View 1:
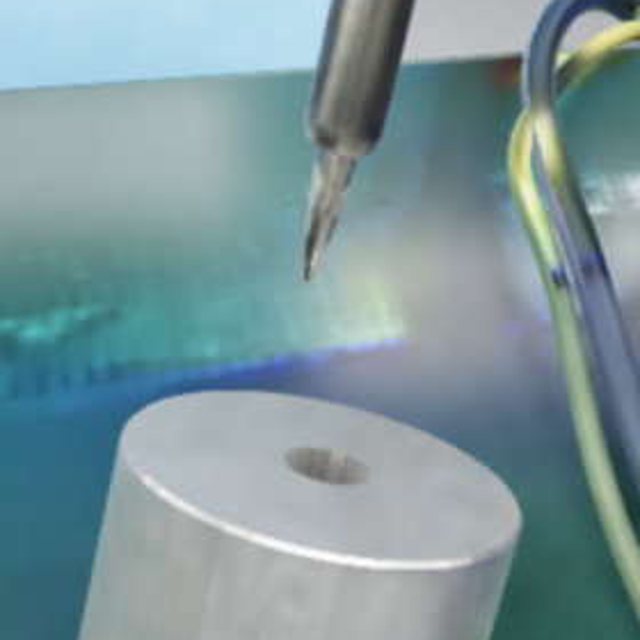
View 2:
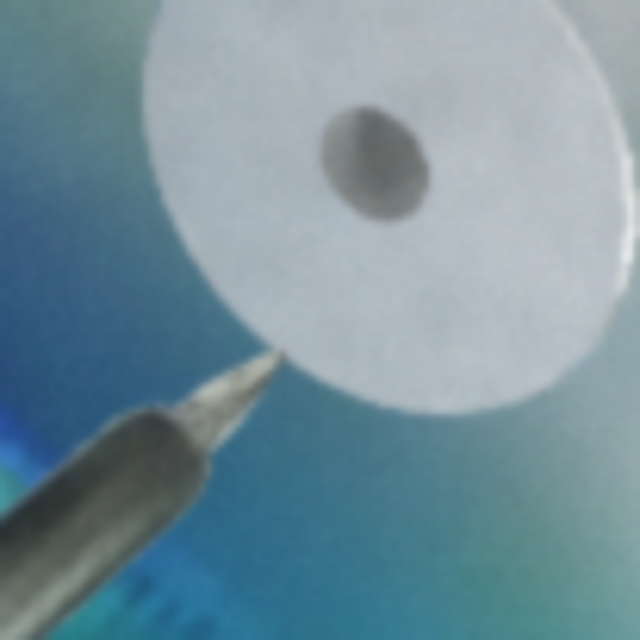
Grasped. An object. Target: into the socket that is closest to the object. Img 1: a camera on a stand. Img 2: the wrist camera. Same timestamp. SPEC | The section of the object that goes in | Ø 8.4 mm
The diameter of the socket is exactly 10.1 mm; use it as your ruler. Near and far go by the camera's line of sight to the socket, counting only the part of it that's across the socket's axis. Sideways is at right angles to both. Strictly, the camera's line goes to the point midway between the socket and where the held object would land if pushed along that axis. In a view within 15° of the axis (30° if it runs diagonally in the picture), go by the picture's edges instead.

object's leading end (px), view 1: [307, 280]
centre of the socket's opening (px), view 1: [327, 465]
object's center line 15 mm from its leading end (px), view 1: [339, 145]
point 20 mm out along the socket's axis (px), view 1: [369, 298]
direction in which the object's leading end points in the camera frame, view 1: [-0.25, 0.95, 0.20]
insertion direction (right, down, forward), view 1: [-0.25, 0.94, 0.23]
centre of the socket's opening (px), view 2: [374, 165]
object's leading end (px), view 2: [280, 354]
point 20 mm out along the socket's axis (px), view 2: [243, 272]
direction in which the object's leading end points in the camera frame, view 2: [0.57, -0.48, 0.67]
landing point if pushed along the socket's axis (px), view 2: [410, 241]
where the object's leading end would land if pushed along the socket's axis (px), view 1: [267, 451]
